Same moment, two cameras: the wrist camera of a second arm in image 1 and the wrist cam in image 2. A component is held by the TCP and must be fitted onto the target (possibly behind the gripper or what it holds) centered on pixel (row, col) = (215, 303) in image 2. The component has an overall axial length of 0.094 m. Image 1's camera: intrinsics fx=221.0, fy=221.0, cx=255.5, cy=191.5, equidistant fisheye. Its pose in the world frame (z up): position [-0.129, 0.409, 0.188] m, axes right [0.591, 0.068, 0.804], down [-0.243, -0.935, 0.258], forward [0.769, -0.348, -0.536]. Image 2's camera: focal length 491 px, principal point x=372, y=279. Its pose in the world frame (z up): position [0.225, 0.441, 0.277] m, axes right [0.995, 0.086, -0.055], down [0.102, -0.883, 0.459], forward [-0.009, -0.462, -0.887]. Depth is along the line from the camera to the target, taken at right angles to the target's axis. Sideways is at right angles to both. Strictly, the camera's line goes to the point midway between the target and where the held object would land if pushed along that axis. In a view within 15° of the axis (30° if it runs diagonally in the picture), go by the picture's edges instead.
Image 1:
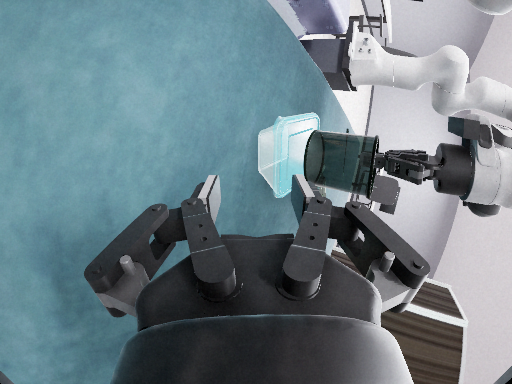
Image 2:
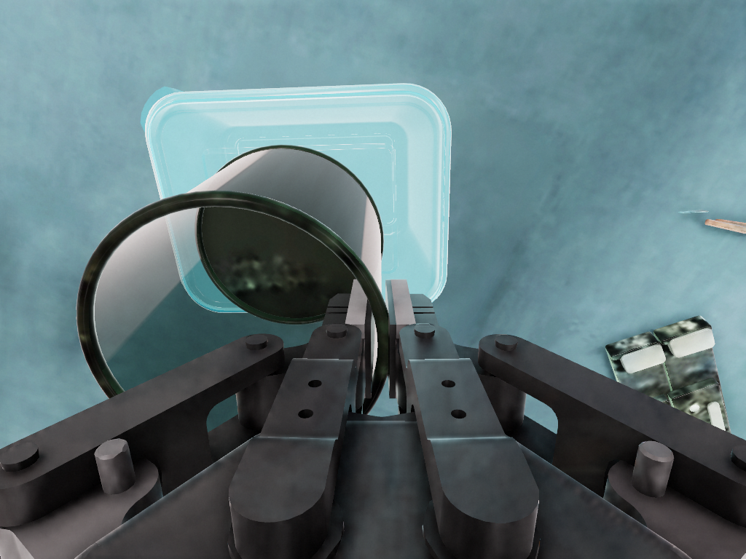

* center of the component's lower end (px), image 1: x=313, y=157
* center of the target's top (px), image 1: x=301, y=152
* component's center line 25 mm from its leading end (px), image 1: x=329, y=159
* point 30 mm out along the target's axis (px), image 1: x=319, y=155
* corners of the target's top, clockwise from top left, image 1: x=288, y=136, x=314, y=127, x=311, y=164, x=286, y=181
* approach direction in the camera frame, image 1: [-0.80, -0.26, 0.54]
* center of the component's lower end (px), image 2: x=290, y=239
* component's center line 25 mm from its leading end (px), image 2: x=279, y=259
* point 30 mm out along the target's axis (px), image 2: x=290, y=238
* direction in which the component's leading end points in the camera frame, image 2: [0.02, -0.40, 0.92]
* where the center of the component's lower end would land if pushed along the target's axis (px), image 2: x=299, y=222
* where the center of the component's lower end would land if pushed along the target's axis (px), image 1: x=301, y=155

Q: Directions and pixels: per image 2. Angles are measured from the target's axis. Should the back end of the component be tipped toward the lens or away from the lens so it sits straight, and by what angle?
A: Away from the lens, 4°

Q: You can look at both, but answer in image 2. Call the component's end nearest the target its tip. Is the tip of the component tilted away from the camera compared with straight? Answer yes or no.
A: yes

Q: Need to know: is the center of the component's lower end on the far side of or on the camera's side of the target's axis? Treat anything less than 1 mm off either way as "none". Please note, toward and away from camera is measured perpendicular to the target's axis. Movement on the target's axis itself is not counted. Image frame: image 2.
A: far side

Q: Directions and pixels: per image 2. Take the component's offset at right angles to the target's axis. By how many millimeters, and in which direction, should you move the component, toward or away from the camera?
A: 4.5 mm toward the camera

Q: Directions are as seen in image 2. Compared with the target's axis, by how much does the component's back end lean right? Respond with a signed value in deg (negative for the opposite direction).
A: 0

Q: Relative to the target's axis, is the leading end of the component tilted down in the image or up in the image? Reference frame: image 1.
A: down

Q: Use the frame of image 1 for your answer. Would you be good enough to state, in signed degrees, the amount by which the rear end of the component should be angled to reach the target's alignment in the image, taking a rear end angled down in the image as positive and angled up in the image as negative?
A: +4°
